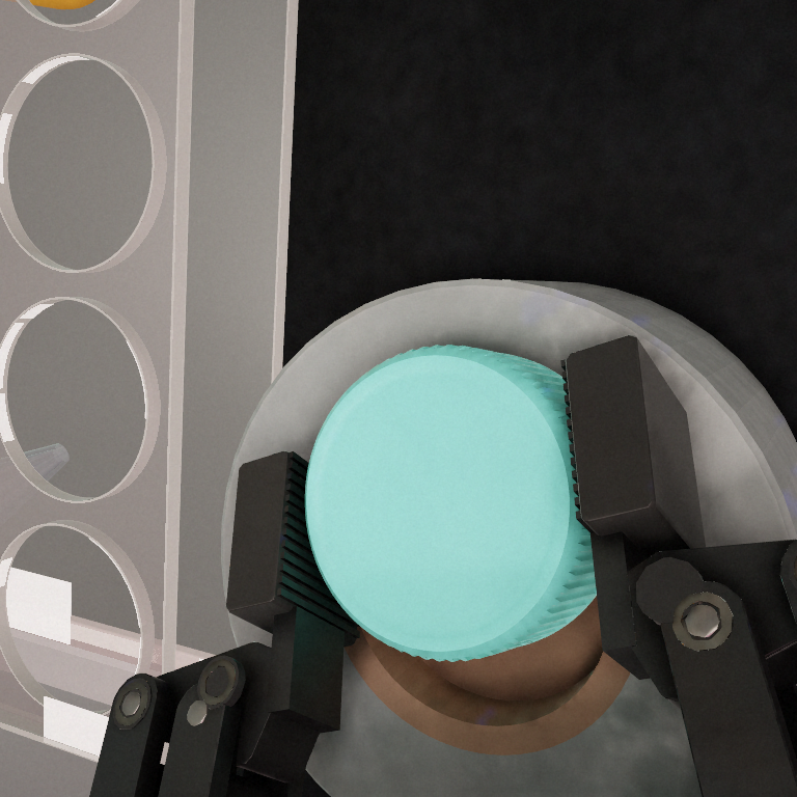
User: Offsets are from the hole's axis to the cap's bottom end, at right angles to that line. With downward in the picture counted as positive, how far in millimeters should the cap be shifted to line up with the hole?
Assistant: +13.2 mm

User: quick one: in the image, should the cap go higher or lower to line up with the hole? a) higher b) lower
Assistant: b

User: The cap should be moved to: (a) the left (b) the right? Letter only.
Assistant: a

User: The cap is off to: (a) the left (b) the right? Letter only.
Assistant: b

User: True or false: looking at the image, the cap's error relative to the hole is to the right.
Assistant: True

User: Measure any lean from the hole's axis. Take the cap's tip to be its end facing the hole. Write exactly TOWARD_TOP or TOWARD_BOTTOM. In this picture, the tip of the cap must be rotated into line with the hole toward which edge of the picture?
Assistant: TOWARD_TOP

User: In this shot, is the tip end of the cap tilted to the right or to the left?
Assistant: It's tilted to the right.

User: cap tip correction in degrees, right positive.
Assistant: -4
